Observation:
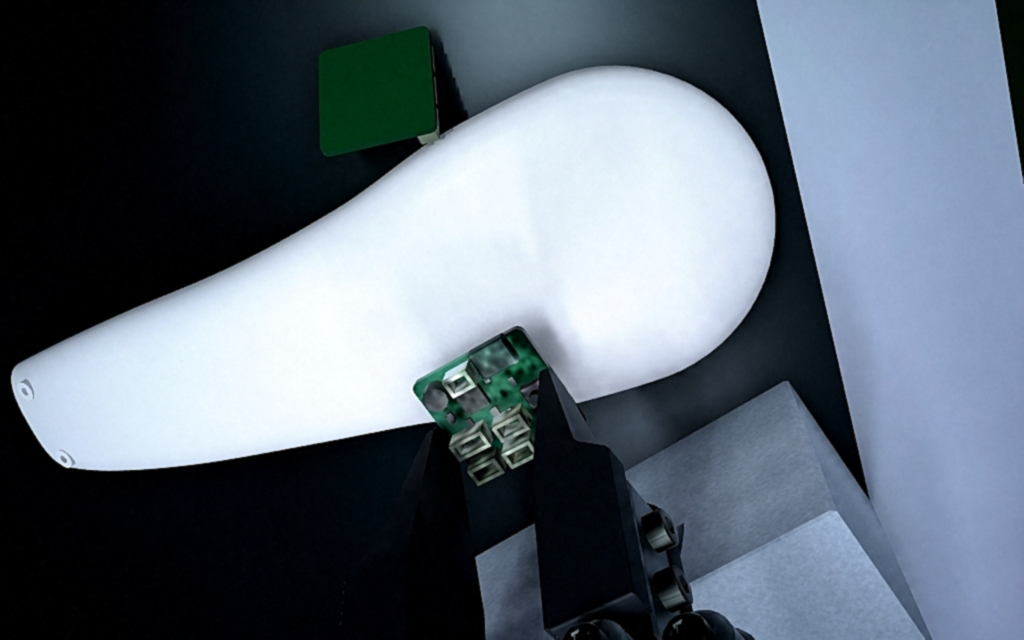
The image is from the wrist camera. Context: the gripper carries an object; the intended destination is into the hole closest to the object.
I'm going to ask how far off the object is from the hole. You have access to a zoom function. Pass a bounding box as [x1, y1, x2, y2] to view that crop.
[400, 240, 800, 640]
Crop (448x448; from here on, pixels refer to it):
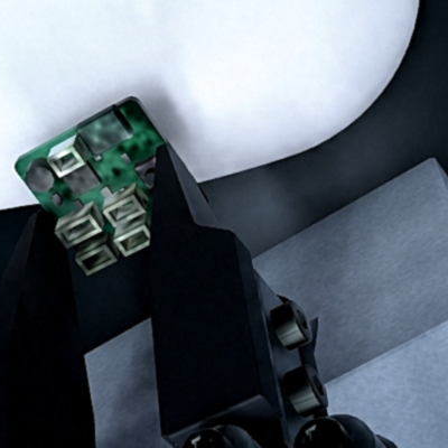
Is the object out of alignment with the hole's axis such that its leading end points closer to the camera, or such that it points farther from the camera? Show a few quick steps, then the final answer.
If it were straight, the object would be seen about 71° from end-on
It's seen about 66° from end-on
Its tail end leans 71 - 66 = 5° closer to the camera, so its leading end points farther from the camera
Answer: Farther
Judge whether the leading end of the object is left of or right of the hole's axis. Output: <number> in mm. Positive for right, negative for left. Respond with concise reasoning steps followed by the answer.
Leading end at [148, 243], hole at [247, 371]
Gap along the axis ≈ 28.9 mm
Pushed straight in, it lands at [246, 371]
Its miss has a component of 0.8 px left
Scale that way ≈ 5.9 px/mm
Offset = 0.8 / 5.9 = 0.1 mm
Answer: -0.1
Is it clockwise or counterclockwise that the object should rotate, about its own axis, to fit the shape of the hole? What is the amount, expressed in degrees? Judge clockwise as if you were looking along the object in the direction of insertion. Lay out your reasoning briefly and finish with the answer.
Across its leading end, its midline runs from [88, 273] to [210, 211]
Matched to the hole, that would run from [87, 274] to [210, 210]
So it's rolled about 2° clockwise
Answer: 2 degrees counterclockwise
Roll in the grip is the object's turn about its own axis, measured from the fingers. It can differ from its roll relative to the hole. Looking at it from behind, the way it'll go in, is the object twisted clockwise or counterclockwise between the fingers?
clockwise
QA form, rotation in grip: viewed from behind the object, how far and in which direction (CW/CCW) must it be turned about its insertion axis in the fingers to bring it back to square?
2° CCW
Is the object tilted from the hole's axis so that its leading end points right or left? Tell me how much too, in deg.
1 degree left
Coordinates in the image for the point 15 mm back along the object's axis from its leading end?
[97, 173]
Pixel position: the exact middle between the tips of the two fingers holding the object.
[108, 183]
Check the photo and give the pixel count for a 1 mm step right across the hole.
5.9
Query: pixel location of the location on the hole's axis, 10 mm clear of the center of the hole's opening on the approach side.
[214, 327]
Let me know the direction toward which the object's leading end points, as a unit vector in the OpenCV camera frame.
[0.55, 0.79, 0.29]
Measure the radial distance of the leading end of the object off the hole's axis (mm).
0.3
